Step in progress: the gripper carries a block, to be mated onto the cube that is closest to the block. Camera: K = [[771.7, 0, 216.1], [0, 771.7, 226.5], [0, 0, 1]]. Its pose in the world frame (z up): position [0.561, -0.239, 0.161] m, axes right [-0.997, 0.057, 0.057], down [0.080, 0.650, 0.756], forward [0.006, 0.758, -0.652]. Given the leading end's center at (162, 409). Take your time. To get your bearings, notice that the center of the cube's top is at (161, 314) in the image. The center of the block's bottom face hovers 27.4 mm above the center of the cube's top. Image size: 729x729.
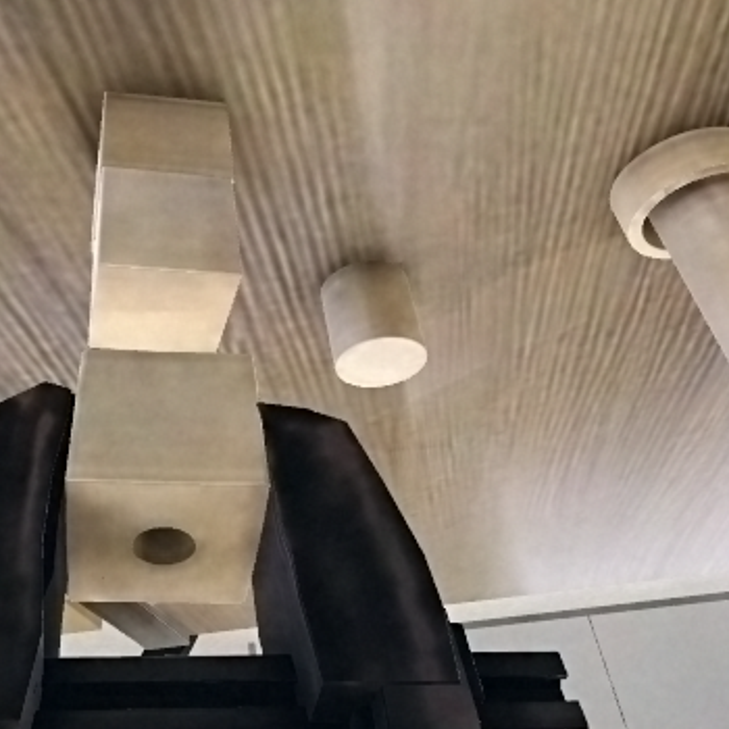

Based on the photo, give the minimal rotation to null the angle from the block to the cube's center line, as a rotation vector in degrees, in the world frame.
[-15, 1, 0]
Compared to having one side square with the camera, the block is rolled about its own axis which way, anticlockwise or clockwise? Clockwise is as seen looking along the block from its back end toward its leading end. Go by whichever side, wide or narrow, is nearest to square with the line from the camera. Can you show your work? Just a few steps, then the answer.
Across its leading end, its midline runs from (80, 407) to (243, 412)
Square to the camera, that would run from (81, 410) to (243, 409)
So it's rolled about 4° clockwise
So: clockwise
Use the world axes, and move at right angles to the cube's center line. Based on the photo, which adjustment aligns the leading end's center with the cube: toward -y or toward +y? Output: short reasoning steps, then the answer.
Move to the right ≈ 0.0 mm, along [-0.99, 0.10, 0.00]
Move away from the viewer ≈ 9.7 mm, along [0.10, 0.99, 0.00]
y: 0.0 × 0.1 + 9.7 × 0.99 = 9.6 mm
So: +y
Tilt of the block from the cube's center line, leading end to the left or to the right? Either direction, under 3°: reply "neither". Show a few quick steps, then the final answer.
Leading end at (162, 409)
20 mm back along its center line: (162, 505)
If it were straight, that would be at (164, 521)
The difference has a component of 1.6 px to the left
At about 6.24 px/mm, that's 1.6 / 6.24 = 0.3 mm
Its back end leans asin(0.3 / 20) = 1° that way, so its leading end points to the right
So: neither
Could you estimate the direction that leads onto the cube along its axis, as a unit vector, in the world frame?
[0.00, 0.00, -1.00]
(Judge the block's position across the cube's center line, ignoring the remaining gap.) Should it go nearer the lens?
No
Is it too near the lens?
Yes
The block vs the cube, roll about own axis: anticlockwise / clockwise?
anticlockwise
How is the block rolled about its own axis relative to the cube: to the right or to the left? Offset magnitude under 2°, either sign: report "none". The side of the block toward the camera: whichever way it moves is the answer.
left
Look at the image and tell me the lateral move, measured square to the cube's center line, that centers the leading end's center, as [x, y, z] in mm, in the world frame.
[1.0, 9.7, 0.0]
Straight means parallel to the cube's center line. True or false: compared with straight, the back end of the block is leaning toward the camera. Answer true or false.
true
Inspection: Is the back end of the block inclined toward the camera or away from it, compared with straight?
The back end is inclined 15° toward the camera.
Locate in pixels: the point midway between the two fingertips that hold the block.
(164, 439)
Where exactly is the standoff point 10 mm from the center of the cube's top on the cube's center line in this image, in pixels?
(162, 355)
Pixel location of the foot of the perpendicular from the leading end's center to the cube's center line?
(163, 434)
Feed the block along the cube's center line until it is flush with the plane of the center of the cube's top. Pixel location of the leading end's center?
(161, 287)
